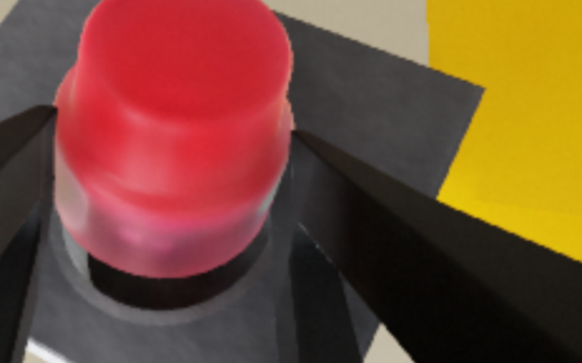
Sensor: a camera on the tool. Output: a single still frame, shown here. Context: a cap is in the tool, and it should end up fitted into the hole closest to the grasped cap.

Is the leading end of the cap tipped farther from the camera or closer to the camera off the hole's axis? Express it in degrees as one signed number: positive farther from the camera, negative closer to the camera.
-8
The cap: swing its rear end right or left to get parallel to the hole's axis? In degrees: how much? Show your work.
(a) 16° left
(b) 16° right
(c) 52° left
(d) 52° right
Leading end at (163, 179)
30 mm back along its center line: (187, 35)
If it were straight, that would be at (128, 75)
The difference has a component of 69.4 px right
At about 8.21 px/mm, that's 69.4 / 8.21 = 8.5 mm
Its rear end leans asin(8.5 / 30) = 16° that way, so its leading end points left
Final answer: a
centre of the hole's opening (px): (167, 202)
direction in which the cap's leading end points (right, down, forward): [-0.11, 0.62, 0.77]
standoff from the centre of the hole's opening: 7.4 mm
